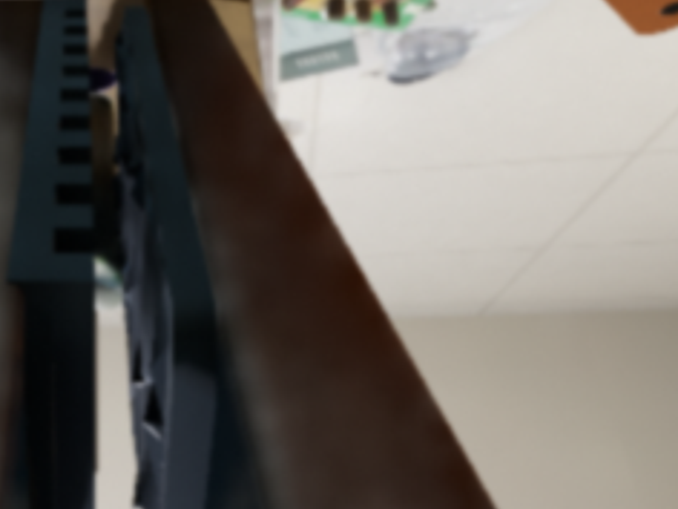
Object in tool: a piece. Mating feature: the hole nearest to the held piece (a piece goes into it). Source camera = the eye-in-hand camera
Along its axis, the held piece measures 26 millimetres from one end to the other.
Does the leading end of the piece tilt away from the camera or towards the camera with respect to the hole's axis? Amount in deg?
away, 19°
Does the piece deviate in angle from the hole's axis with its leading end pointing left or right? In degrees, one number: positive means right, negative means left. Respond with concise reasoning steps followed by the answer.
Leading end at (95,101)
20 mm back along its center line: (99,243)
If it were straight, that would be at (97,272)
The difference has a component of 2.1 px right
At about 10.0 px/mm, that's 2.1 / 10.0 = 0.2 mm
Its tail end leans asin(0.2 / 20) = 1° that way, so its leading end points left
Answer: -1
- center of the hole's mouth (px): (92,80)
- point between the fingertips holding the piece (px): (98,110)
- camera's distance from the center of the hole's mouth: 9.1 cm
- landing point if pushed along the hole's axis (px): (95,79)
